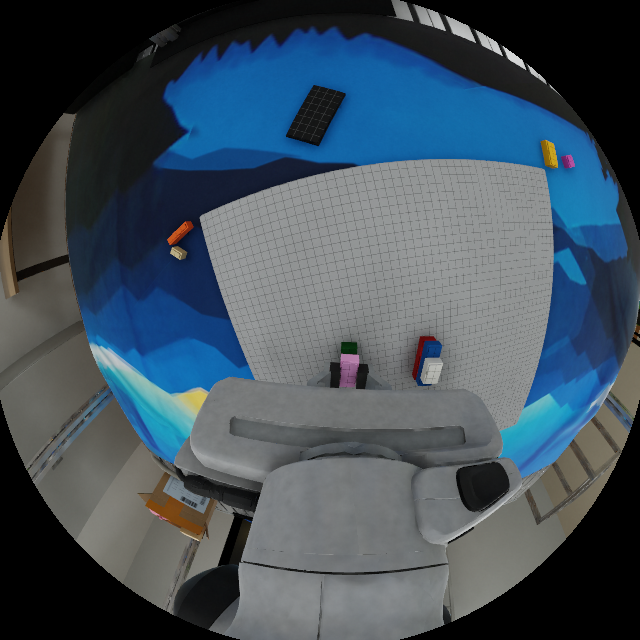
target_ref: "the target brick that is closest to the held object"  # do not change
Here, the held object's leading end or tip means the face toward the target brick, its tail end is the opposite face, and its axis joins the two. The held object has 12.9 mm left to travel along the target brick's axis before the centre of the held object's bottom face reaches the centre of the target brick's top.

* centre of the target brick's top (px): [348, 361]
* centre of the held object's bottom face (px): [348, 367]
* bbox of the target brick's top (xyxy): [340, 348, 356, 374]
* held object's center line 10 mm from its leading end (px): [348, 375]
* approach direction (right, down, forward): [0.10, -0.38, 0.92]
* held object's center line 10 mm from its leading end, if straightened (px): [348, 373]
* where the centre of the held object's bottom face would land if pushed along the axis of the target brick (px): [348, 359]
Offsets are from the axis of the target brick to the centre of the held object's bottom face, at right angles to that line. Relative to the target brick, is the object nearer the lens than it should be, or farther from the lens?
Nearer
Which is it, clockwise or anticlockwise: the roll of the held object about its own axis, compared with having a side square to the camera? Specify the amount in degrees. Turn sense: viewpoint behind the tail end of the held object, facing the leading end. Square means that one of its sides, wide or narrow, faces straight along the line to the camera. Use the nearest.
6° clockwise
